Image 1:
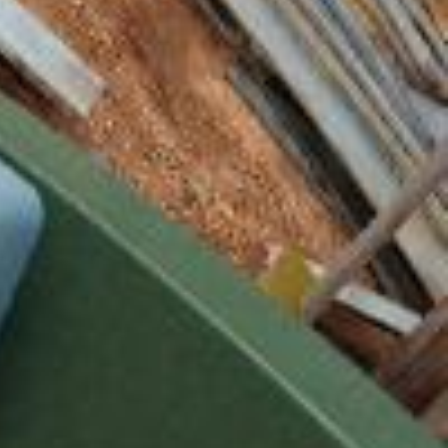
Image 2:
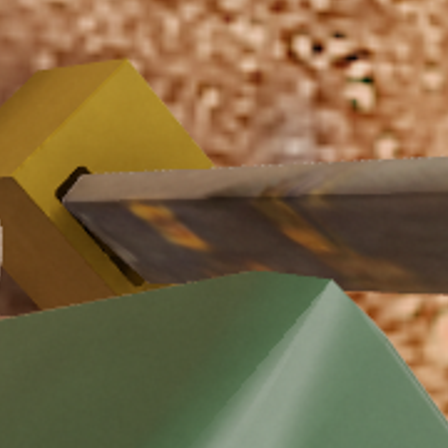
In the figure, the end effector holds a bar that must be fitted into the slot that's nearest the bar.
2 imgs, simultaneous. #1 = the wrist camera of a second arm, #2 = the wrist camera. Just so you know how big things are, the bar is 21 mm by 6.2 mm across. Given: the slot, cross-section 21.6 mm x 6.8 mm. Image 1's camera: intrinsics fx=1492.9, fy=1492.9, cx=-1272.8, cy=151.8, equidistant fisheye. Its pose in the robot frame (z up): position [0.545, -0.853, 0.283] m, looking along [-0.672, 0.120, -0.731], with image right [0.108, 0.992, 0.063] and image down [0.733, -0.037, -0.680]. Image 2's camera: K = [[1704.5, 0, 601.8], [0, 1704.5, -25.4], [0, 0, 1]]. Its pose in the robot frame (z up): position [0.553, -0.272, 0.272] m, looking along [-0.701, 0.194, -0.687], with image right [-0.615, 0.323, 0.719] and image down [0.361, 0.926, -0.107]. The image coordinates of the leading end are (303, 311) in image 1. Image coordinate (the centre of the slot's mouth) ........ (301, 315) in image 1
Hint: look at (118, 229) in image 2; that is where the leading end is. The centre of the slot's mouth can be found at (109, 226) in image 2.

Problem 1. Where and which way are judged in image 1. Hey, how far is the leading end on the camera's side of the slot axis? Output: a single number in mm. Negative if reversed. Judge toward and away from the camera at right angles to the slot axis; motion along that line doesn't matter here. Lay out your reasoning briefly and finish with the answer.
Image 1: leading end at (303, 311), slot at (301, 315)
Image 2: leading end at (118, 229), slot at (109, 226)
Let g be the gap along the axis, d the offset away from image 1's camera, and s the offset downward in image 1
s ≈ -0.2 mm
In image 1 it looks 1.9 mm out along the axis: 0.93 g + 0.36 d = 1.9
In image 2 it looks 0.4 mm across the axis (down is positive): 0.8 d + 0.61 s = 0.4
Solving: g = 1.8 mm, d = 0.7 mm
Final answer: -0.7
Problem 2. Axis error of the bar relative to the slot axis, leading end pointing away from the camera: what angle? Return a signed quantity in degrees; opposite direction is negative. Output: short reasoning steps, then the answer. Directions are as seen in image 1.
If it were straight, the bar would be seen about 69° from end-on
It's seen about 68° from end-on
Its tail end leans 69 - 68 = 1° towards the camera, so its leading end points away from the camera
Final answer: +1
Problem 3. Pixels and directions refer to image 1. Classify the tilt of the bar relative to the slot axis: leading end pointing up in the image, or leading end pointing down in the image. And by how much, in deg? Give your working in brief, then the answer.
Leading end at (303, 311)
50 mm back along its center line: (381, 229)
If it were straight, that would be at (380, 227)
The difference has a component of 2.5 px down in the image
At about 2.44 px/mm, that's 2.5 / 2.44 = 1.0 mm
Its tail end leans asin(1.0 / 50) = 1° that way, so its leading end points up in the image
Final answer: up, 1°
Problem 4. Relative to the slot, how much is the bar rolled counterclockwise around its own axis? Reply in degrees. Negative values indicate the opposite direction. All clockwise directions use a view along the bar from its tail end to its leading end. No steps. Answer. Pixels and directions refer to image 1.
+6
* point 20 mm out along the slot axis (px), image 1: (331, 282)
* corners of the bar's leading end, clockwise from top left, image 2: (84, 171), (174, 255), (152, 286), (60, 202)
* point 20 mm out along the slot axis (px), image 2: (179, 226)
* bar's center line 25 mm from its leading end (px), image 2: (203, 229)
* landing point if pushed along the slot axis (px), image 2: (112, 229)
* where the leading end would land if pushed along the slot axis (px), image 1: (301, 314)
